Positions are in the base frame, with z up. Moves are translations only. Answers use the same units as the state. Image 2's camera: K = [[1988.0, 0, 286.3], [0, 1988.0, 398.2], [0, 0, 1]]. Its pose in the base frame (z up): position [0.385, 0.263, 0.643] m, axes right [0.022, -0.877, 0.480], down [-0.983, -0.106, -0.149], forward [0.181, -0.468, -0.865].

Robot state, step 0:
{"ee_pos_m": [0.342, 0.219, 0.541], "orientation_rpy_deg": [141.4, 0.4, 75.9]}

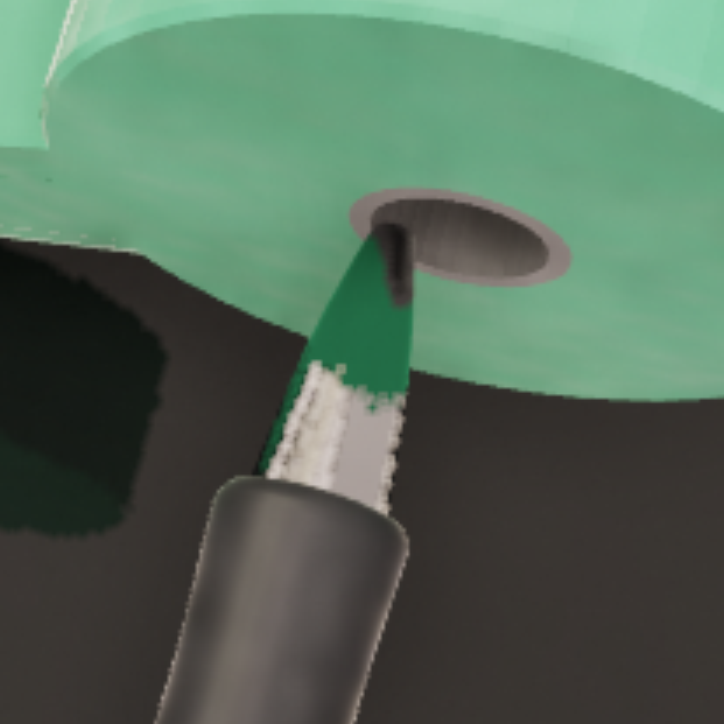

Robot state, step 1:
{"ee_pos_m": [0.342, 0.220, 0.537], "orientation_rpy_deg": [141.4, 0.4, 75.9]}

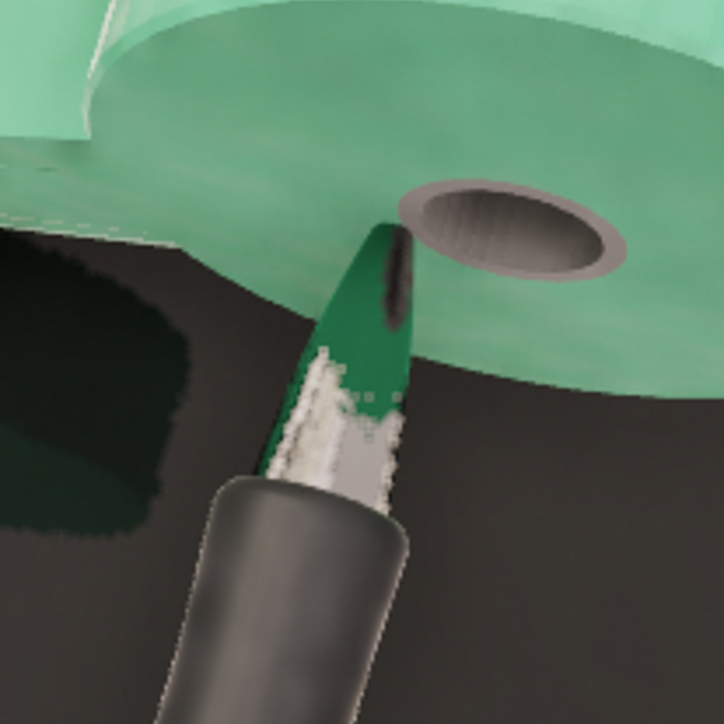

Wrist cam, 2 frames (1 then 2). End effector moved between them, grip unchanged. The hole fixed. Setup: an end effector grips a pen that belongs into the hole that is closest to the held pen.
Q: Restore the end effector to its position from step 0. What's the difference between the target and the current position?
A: [0.000, -0.001, 0.004]
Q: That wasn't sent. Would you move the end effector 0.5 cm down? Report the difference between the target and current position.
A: [0.000, 0.000, -0.005]
